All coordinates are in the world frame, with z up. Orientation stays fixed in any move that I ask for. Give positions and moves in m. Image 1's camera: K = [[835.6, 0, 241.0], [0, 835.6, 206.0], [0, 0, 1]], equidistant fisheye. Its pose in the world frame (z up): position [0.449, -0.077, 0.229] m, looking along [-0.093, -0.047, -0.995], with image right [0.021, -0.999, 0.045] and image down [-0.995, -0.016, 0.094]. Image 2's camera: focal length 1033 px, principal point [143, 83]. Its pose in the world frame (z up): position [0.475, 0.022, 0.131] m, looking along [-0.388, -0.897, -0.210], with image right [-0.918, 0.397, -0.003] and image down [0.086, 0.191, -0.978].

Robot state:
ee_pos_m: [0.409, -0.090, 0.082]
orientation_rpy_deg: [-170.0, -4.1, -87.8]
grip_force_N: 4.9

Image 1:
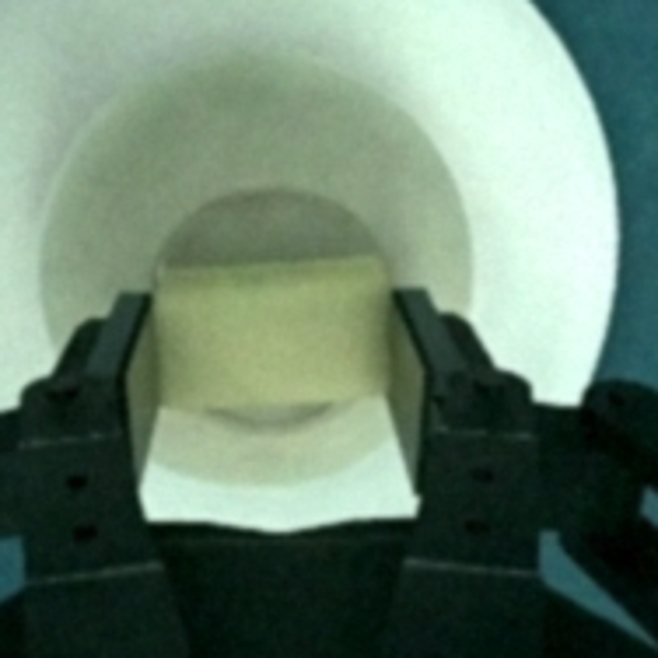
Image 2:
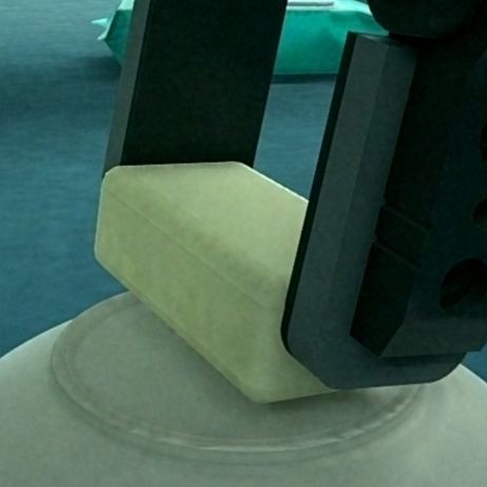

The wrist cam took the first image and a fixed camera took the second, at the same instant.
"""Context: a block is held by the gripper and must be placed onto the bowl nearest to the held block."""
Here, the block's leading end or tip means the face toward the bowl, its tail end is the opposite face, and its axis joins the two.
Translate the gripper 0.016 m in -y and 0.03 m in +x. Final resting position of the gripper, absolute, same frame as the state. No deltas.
[0.439, -0.106, 0.082]
